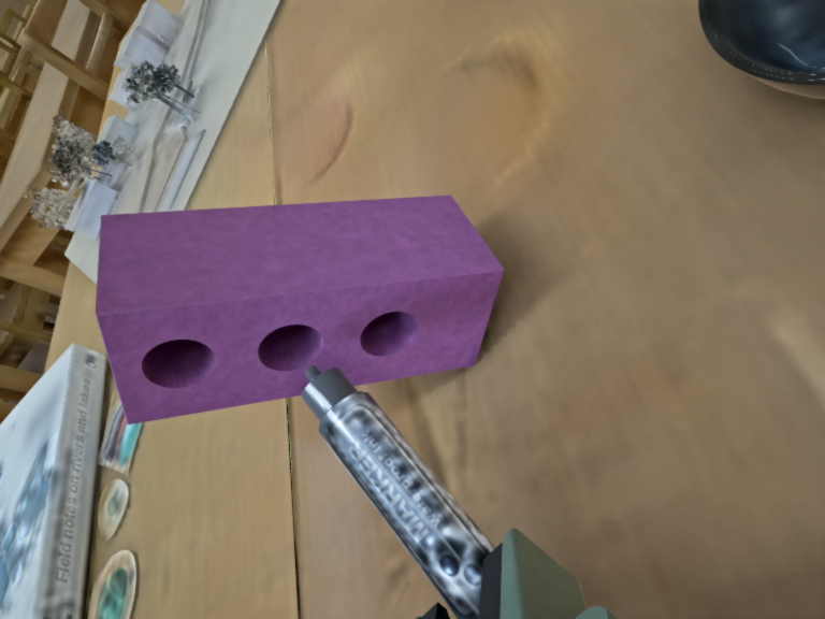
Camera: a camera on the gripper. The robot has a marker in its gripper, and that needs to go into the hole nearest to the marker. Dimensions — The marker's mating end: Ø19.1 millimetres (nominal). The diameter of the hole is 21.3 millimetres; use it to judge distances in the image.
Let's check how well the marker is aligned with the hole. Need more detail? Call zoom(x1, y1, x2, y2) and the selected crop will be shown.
zoom(130, 200, 490, 560)
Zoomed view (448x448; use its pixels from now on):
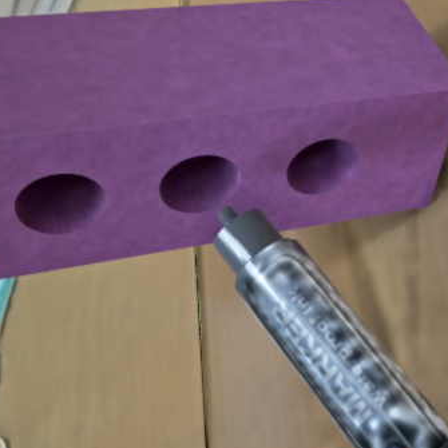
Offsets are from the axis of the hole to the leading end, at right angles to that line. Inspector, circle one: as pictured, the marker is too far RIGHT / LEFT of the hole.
Right
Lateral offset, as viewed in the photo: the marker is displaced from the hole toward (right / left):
Right
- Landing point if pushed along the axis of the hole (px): [213, 180]
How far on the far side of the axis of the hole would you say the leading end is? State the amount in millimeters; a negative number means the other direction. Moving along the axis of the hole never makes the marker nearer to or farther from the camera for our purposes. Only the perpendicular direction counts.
-0.5
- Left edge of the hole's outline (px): [160, 196]
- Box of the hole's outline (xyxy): [159, 155, 240, 213]
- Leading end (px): [221, 208]
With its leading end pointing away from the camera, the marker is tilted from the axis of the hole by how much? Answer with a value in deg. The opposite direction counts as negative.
-16.4
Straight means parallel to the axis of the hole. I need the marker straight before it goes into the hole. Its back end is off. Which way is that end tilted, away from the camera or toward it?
Away from the camera.
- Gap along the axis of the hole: 10.2 mm
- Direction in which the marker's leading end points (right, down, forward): [-0.63, -0.69, 0.36]
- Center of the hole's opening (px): [200, 185]
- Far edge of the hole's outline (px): [208, 210]
